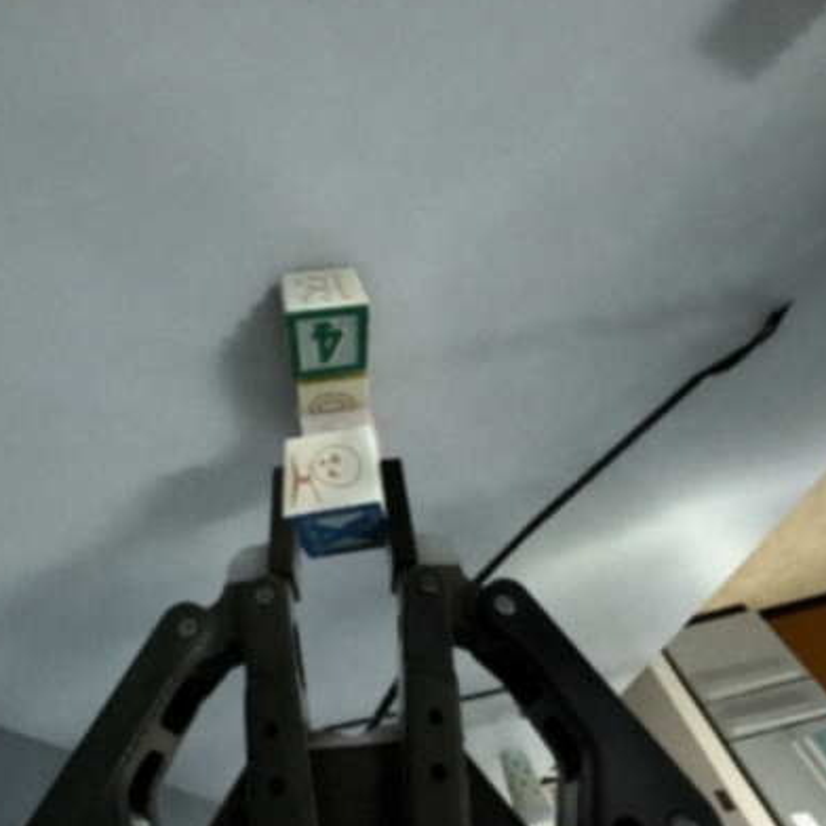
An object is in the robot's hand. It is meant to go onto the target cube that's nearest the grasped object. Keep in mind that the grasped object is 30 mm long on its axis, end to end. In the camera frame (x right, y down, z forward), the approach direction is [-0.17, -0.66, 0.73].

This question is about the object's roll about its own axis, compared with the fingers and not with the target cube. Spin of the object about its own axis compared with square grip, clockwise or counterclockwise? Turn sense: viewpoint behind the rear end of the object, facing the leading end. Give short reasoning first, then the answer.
Across its leading end, its midline runs from (296, 463) to (377, 448)
Square in the fingers, that would run from (294, 459) to (378, 453)
So it's rolled about 11° counterclockwise
So: counterclockwise
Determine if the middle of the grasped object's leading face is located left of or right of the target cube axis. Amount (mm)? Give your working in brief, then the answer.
Leading end at (336, 456), target cube at (332, 396)
Gap along the axis ≈ 32.6 mm
Pushed straight on, it lands at (323, 398)
Its miss has a component of 9.9 px left
Scale that way ≈ 2.44 px/mm
Offset = 9.9 / 2.44 = 4.1 mm
So: 4.1 mm left
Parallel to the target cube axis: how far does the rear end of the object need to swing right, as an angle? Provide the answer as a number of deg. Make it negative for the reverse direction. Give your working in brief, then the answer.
Leading end at (336, 456)
30 mm back along its center line: (340, 532)
If it were straight, that would be at (352, 527)
The difference has a component of 12.5 px left
At about 3.22 px/mm, that's 12.5 / 3.22 = 3.9 mm
Its rear end leans asin(3.9 / 30) = 7° that way, so its leading end points right
So: 7
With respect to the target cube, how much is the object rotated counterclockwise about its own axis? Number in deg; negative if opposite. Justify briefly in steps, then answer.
Across its leading end, its midline runs from (296, 463) to (377, 448)
Matched to the target cube, that would run from (294, 458) to (378, 454)
So it's rolled about 12° counterclockwise
So: 12
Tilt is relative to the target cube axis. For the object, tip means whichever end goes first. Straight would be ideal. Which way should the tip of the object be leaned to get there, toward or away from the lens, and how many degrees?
Away from the lens, 4°
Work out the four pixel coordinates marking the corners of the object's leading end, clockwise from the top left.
(283, 438), (370, 422), (383, 472), (307, 485)
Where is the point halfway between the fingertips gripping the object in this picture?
(338, 478)
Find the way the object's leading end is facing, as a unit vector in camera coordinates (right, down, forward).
[-0.06, -0.73, 0.68]
